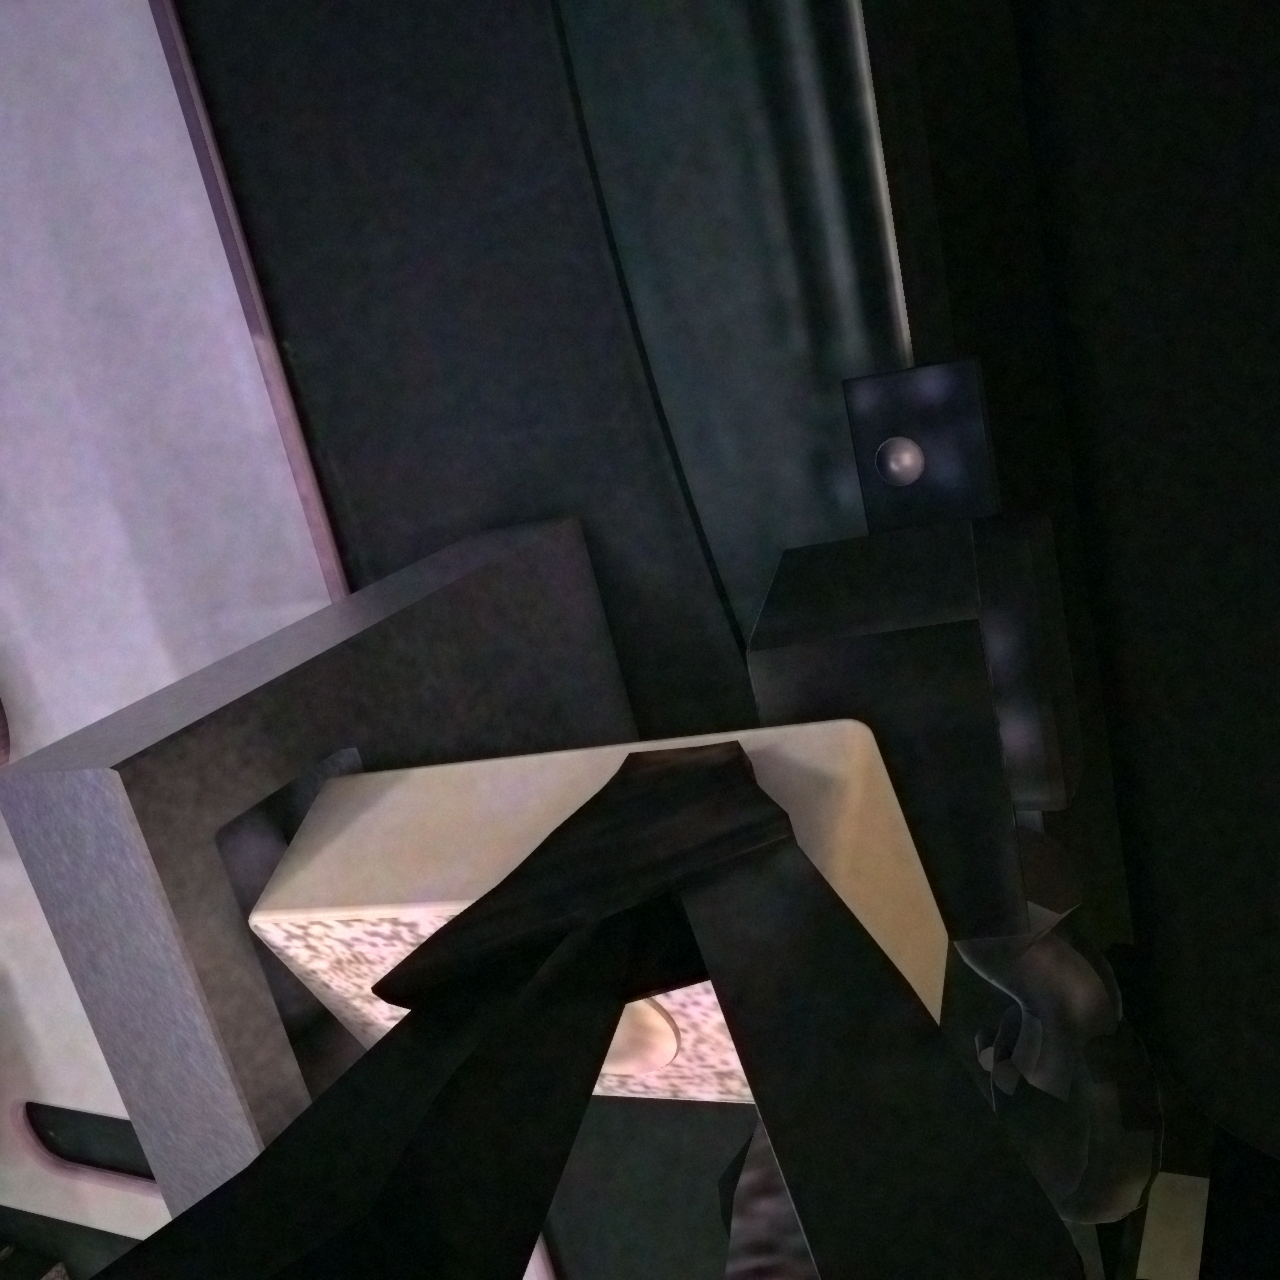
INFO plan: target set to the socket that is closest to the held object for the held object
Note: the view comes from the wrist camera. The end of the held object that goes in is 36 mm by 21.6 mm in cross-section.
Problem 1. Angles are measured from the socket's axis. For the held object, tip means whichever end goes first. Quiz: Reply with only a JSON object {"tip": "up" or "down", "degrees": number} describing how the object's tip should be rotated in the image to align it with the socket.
{"tip": "up", "degrees": 3}
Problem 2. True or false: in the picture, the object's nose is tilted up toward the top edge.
False
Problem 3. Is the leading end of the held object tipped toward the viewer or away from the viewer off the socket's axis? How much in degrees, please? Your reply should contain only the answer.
2° toward
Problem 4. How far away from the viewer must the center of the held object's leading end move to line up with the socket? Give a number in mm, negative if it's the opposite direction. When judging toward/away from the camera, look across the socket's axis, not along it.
-2.2
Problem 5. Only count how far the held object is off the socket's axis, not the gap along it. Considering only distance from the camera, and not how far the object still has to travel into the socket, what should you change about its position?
Move it closer to the camera
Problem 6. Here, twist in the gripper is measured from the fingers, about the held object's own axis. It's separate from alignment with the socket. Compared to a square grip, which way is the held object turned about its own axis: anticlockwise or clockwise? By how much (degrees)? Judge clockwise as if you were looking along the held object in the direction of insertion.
8° anticlockwise
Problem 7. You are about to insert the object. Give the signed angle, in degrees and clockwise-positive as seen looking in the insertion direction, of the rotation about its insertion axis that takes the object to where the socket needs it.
+23°
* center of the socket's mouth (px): [338, 928]
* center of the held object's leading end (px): [360, 933]
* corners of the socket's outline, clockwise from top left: [211, 833], [354, 740], [443, 1007], [322, 1130]
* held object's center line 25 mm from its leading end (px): [527, 925]
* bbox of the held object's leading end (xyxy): [238, 775, 458, 1086]
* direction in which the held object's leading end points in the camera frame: [-0.88, 0.14, 0.46]
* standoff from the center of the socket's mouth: 1.5 mm
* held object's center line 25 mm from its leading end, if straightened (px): [522, 937]
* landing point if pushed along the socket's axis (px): [351, 932]
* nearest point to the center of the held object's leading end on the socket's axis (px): [348, 928]
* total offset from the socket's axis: 2.2 mm
